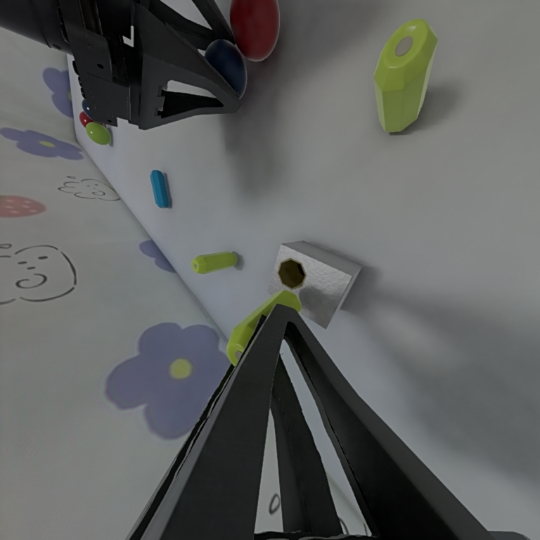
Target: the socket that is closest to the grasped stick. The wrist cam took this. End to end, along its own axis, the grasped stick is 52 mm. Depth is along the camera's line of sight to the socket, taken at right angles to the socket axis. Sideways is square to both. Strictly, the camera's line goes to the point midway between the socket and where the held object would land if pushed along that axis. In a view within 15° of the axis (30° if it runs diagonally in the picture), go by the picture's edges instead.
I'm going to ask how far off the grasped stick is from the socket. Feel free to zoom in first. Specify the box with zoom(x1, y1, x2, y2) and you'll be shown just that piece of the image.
zoom(170, 220, 360, 410)
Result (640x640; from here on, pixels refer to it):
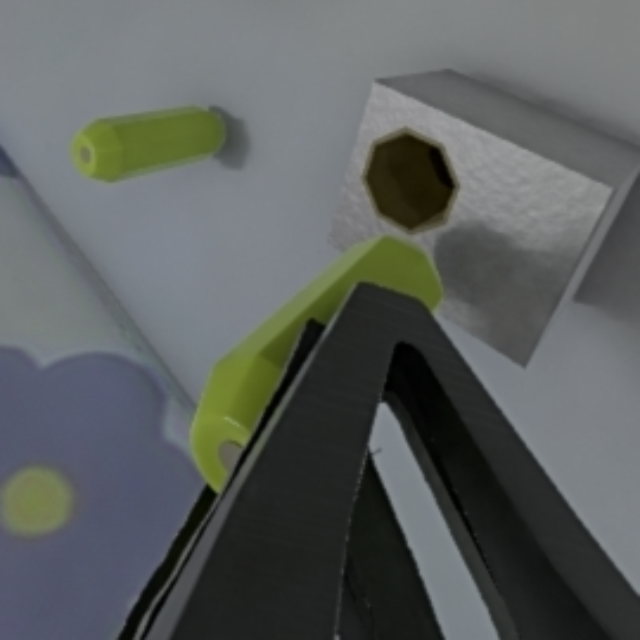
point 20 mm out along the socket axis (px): (356, 205)
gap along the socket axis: 15.5 mm
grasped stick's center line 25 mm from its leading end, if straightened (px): (327, 324)
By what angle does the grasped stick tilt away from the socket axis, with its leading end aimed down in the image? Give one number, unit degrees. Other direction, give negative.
-7
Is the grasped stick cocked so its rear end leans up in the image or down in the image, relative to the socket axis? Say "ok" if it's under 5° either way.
down
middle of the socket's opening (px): (408, 181)
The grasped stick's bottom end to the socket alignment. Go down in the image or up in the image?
up
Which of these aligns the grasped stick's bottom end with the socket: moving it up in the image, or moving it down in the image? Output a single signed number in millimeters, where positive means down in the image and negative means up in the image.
-15.0
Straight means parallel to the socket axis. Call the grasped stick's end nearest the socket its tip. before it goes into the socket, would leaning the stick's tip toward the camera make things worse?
no
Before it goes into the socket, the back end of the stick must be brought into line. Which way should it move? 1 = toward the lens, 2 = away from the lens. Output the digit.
2
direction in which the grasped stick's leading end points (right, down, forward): [0.48, -0.28, 0.83]
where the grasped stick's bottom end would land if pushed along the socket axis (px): (440, 245)
